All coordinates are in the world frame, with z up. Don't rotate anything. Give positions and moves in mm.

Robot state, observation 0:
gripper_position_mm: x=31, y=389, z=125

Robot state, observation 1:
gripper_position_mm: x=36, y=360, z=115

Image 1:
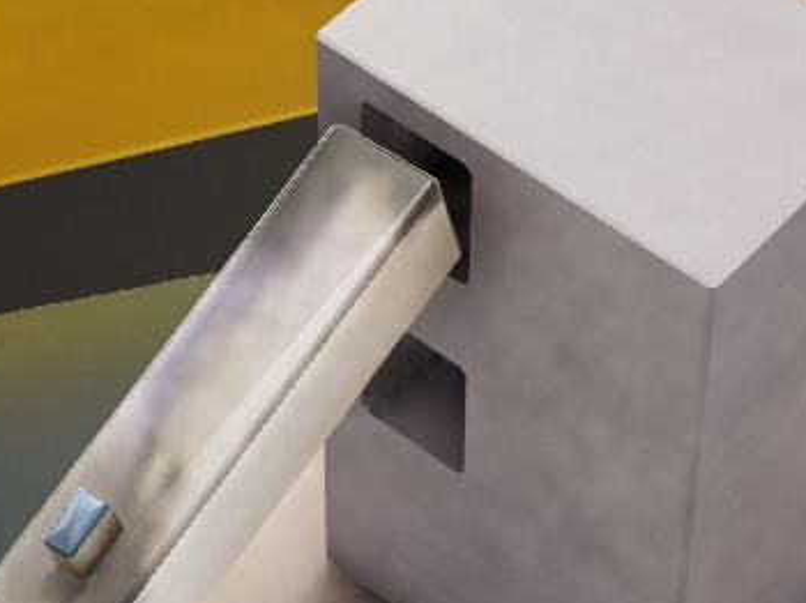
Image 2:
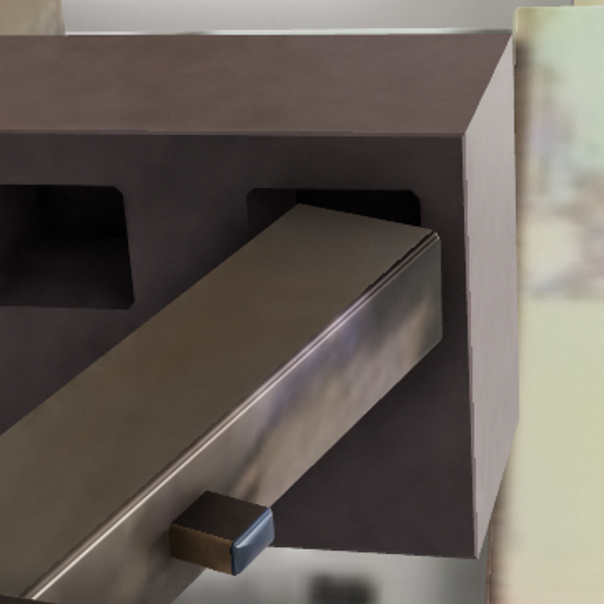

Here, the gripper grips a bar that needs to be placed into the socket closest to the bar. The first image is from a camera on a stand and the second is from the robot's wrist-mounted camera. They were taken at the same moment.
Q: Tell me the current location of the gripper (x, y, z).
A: x=36, y=360, z=115
